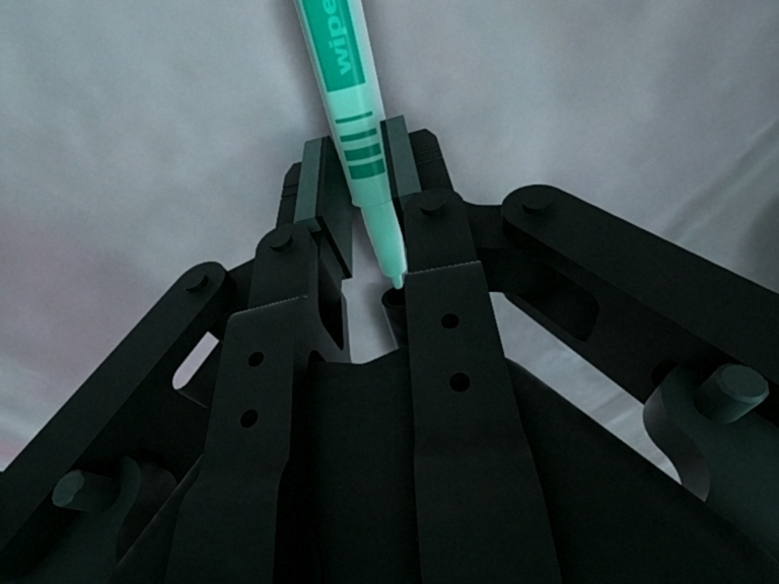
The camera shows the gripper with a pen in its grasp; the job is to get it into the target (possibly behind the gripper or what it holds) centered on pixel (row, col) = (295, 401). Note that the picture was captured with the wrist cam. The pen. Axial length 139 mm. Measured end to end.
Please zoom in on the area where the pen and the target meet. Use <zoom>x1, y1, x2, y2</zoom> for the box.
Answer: <zoom>330, 180, 460, 310</zoom>
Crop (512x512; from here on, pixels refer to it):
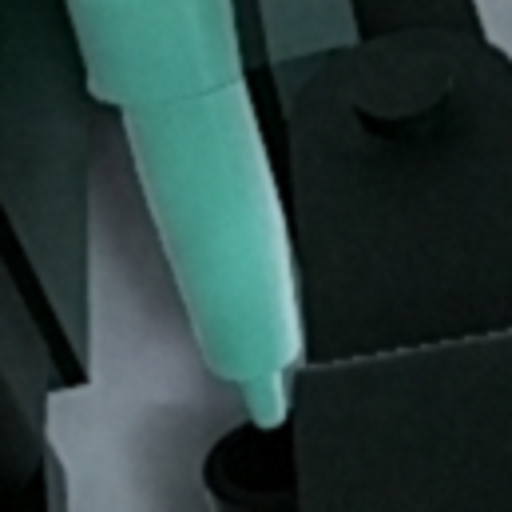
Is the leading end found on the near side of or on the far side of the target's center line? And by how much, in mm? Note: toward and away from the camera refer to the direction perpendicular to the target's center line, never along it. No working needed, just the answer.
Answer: far side, 2.1 mm
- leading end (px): [270, 423]
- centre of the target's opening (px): [281, 454]
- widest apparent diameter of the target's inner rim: 125 px
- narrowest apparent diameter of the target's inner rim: 69 px
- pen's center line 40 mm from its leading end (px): [174, 28]
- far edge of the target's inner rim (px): [273, 421]
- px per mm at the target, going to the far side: 5.7
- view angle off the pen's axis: 57 degrees
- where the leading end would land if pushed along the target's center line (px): [276, 443]
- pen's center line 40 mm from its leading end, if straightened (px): [170, 26]
